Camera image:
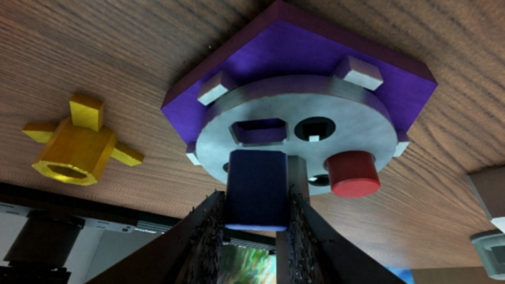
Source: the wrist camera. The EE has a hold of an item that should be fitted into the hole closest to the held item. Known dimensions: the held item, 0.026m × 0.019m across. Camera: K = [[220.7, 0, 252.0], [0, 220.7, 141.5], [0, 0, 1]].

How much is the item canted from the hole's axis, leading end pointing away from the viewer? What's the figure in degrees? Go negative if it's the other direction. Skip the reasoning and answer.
-9
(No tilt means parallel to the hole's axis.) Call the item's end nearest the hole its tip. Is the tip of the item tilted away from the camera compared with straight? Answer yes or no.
no
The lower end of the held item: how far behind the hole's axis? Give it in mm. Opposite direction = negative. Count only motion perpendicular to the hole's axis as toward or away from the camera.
-0.2
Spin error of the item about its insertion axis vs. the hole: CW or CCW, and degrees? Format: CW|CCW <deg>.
CW 11
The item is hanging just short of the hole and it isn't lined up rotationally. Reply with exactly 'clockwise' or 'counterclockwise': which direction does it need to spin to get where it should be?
counterclockwise
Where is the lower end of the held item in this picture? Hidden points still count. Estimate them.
[258, 157]
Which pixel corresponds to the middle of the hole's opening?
[259, 134]
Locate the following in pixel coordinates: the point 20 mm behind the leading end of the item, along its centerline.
[256, 199]
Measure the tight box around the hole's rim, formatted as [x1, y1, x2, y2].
[229, 118, 288, 146]
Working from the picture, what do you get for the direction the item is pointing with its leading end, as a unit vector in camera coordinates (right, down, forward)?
[0.04, -0.90, 0.43]
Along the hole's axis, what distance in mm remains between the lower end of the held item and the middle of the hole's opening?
13.9 mm
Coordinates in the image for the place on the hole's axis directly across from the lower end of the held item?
[258, 157]
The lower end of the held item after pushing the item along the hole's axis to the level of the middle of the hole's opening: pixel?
[259, 133]
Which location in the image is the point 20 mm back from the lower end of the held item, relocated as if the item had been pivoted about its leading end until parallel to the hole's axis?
[256, 197]
